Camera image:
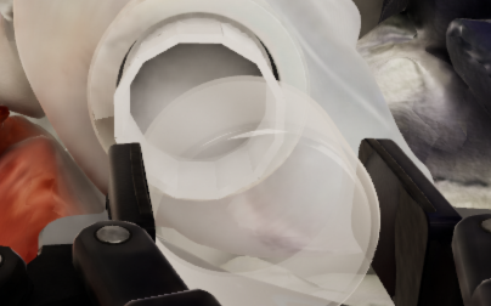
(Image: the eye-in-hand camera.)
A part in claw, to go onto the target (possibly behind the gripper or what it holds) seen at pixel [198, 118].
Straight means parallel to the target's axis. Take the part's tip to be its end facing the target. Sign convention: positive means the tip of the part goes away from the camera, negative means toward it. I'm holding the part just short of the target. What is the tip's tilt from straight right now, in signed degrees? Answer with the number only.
-6
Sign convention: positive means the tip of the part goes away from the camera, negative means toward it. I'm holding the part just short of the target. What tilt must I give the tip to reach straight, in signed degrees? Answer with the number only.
6
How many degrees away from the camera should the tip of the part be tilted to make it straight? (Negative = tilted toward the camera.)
6°
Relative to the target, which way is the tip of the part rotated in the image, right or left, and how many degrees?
Left, 6 degrees
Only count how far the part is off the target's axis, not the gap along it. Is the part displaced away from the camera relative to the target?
Yes
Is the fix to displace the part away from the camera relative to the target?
No
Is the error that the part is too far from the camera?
Yes
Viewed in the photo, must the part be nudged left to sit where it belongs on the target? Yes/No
Yes
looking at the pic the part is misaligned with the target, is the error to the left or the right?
to the right
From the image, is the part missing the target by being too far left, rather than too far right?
No
